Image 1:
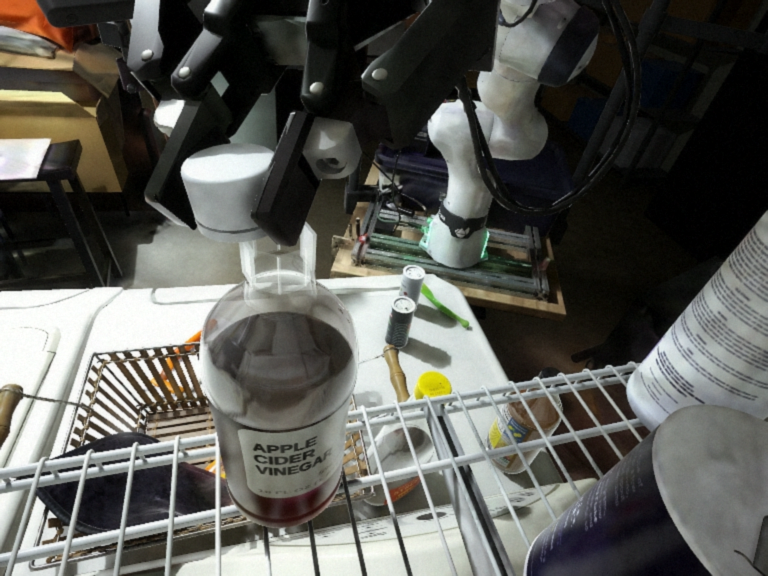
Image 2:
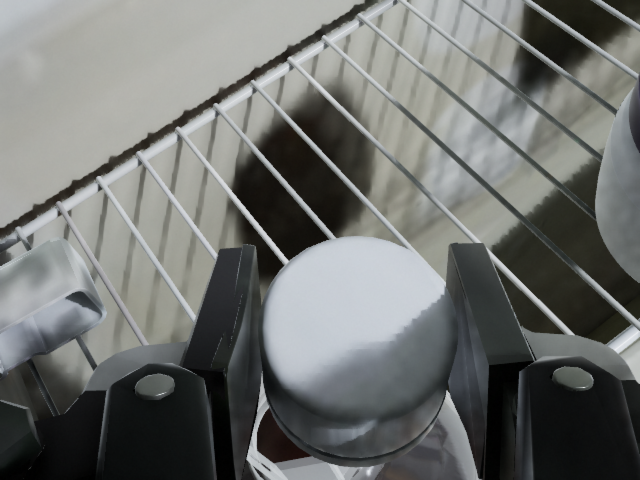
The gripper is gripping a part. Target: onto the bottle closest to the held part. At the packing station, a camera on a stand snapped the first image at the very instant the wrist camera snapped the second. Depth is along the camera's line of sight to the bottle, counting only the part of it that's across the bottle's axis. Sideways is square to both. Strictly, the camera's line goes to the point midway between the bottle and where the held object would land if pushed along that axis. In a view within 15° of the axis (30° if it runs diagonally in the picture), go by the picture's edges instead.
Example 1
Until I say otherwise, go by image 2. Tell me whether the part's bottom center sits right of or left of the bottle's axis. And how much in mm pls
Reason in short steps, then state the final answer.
Bottom at [354, 373], bottle at [292, 396]
Gap along the axis ≈ 4.1 mm
Pushed straight on, it lands at [357, 382]
Its miss has a component of 65.2 px right
Scale that way ≈ 5.71 px/mm
Offset = 65.2 / 5.71 = 11.4 mm
Final answer: Right, 11.4 mm
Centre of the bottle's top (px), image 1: [278, 233]
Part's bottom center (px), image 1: [244, 217]
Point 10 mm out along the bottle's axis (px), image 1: [277, 209]
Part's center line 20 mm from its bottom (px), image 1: [232, 162]
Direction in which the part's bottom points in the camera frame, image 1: [-0.01, 0.76, 0.65]
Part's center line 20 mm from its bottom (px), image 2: [353, 322]
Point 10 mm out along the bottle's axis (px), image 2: [280, 376]
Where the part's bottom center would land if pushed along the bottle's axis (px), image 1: [245, 227]
